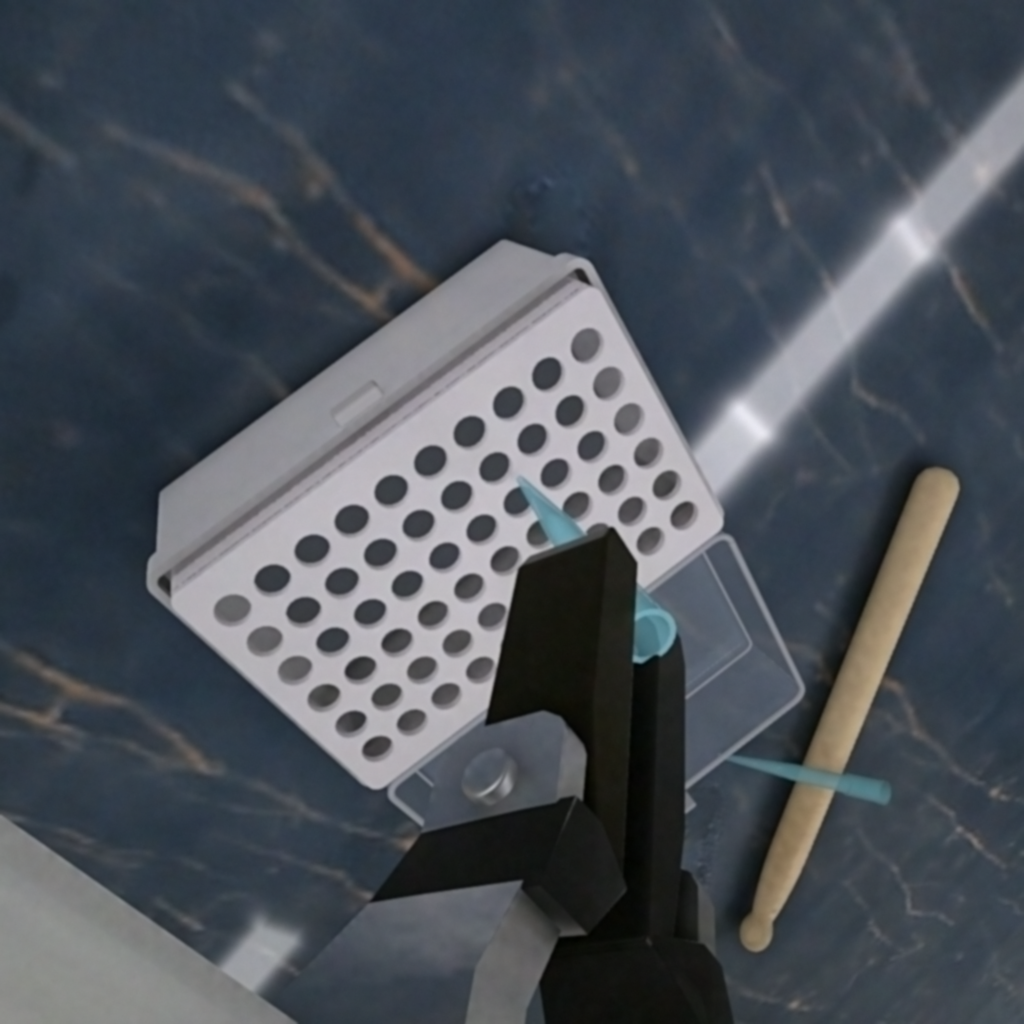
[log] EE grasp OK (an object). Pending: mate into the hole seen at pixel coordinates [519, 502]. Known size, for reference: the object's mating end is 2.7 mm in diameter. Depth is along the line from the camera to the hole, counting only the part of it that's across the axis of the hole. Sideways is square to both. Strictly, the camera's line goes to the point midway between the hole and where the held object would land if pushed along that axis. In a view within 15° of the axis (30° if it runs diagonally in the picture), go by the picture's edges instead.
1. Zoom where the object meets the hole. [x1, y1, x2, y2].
[470, 400, 600, 530]
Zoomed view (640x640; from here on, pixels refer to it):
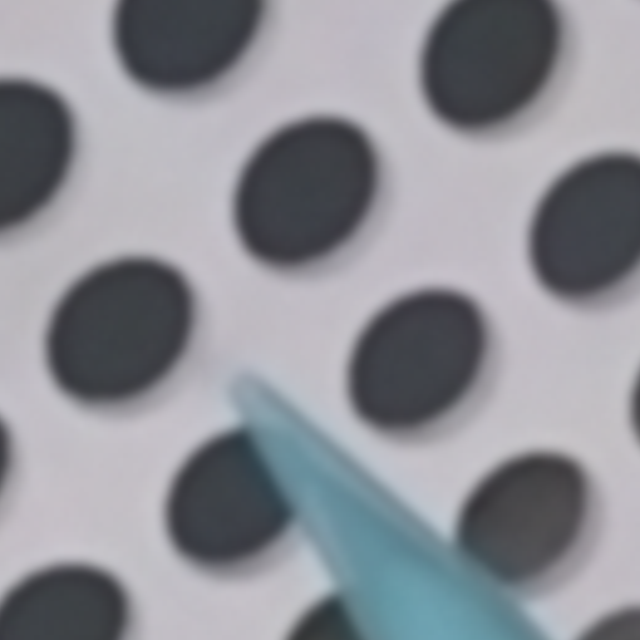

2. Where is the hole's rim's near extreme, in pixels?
[194, 450]

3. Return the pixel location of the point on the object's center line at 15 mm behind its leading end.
[344, 508]

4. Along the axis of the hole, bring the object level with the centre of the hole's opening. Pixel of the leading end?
[232, 375]

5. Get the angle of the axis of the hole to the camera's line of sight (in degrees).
30.9

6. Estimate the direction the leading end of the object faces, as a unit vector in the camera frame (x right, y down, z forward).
[-0.28, -0.38, 0.88]

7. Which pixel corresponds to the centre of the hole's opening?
[244, 504]

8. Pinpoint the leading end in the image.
[244, 387]

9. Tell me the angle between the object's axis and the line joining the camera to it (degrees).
26.4

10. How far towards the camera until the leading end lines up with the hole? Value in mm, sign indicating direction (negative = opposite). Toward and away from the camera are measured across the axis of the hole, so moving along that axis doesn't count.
-5.4

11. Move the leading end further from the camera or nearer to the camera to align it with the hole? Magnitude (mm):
5.4 mm further

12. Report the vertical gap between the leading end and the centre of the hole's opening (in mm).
1.5
